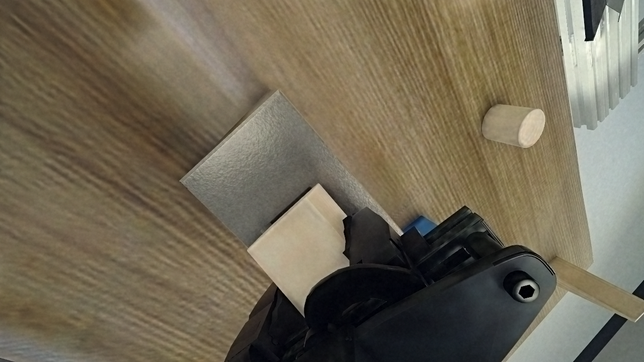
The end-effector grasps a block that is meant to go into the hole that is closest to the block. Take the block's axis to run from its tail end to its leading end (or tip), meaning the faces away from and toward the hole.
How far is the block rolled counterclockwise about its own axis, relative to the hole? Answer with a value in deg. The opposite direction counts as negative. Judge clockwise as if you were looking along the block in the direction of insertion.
0.6

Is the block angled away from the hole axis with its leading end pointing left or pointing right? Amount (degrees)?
10.2° right

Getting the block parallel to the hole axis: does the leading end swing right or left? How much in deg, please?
10.2° left

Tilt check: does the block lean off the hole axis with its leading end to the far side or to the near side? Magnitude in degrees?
7.3° to the far side

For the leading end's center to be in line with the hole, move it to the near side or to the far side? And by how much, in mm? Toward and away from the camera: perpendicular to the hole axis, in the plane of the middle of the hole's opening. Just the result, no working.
2.6 mm to the far side

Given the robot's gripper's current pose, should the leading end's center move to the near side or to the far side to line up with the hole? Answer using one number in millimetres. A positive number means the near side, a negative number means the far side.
-2.6

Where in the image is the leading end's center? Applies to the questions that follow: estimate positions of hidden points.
(339, 257)

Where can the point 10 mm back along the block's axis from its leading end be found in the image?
(337, 266)

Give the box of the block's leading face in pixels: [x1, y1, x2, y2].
[269, 182, 412, 328]

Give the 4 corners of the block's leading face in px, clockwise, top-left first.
(269, 224), (319, 182), (412, 291), (358, 328)

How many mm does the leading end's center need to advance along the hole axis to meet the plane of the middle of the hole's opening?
7.2 mm

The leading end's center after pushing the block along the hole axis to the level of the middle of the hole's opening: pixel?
(337, 249)

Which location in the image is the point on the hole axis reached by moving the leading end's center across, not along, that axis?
(331, 264)

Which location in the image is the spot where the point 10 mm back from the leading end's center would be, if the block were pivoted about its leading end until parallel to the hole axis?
(341, 269)
